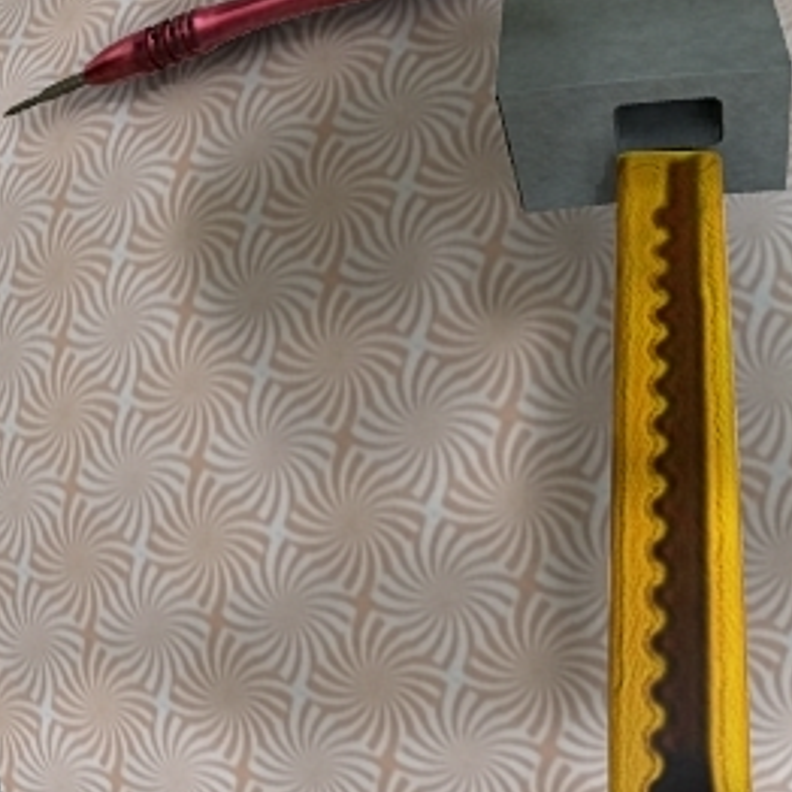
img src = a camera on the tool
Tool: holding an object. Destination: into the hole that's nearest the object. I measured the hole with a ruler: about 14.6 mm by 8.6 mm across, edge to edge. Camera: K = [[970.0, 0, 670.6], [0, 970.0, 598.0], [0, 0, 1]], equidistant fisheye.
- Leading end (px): (668, 166)
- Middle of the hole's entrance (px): (668, 125)
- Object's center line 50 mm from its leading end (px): (674, 495)
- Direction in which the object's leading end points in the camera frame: [-0.01, -0.94, 0.34]
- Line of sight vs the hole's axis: 39°
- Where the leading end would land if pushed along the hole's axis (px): (667, 154)

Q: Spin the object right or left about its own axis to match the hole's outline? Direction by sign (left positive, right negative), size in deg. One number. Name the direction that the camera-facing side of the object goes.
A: 2

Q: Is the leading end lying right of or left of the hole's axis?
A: Left

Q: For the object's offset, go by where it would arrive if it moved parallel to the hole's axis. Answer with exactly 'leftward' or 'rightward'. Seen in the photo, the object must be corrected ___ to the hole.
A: rightward

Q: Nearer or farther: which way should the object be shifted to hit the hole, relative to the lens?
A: Nearer

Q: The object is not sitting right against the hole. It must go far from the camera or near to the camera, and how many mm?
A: Near to the camera, by 5.3 mm.

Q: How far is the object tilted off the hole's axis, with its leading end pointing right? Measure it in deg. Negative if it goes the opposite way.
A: 4

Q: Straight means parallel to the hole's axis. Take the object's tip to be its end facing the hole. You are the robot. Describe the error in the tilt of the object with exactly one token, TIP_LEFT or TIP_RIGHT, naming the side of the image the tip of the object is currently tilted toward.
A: TIP_RIGHT

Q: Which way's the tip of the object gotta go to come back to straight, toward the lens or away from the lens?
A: Away
